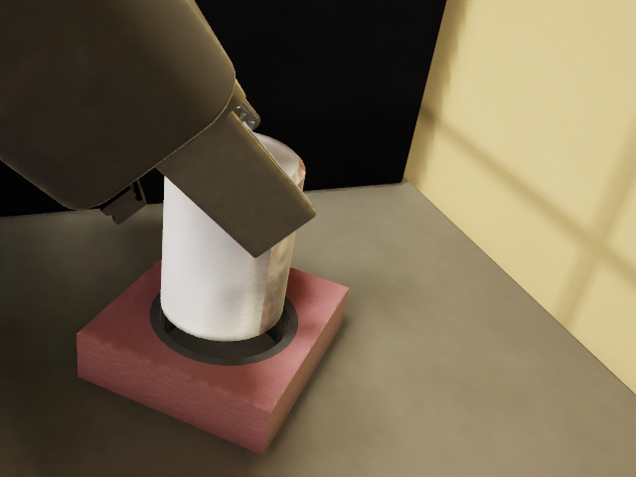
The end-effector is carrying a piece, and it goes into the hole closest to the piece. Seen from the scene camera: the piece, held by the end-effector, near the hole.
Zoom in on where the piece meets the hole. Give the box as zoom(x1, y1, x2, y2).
zoom(130, 150, 380, 400)
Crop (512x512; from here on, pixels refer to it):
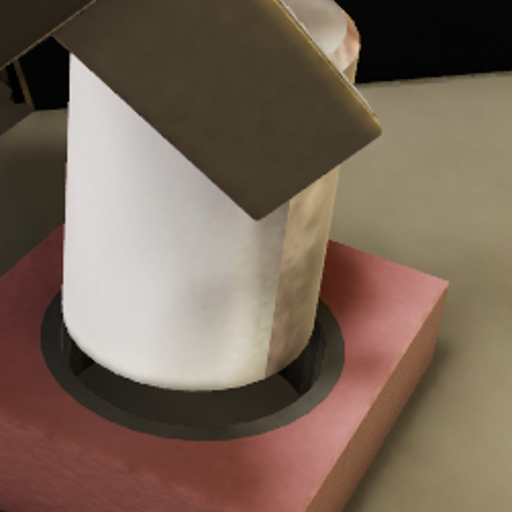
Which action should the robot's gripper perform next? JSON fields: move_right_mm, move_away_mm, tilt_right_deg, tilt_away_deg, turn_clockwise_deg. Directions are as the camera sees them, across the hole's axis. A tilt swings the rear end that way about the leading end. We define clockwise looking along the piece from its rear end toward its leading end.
{"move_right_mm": 1.5, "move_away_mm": -5.5, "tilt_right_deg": 0, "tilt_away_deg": 0, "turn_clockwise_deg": 0}
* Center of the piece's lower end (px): x=189, y=313
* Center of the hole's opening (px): x=195, y=336
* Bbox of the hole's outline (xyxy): [60, 258, 326, 426]
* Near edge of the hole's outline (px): x=185, y=426
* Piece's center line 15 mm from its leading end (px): x=196, y=244
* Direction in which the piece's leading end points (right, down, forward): [-0.15, 0.84, 0.52]
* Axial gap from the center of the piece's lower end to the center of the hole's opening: 0.8 mm
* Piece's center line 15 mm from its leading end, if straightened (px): x=196, y=245
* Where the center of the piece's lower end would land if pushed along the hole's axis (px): x=189, y=316
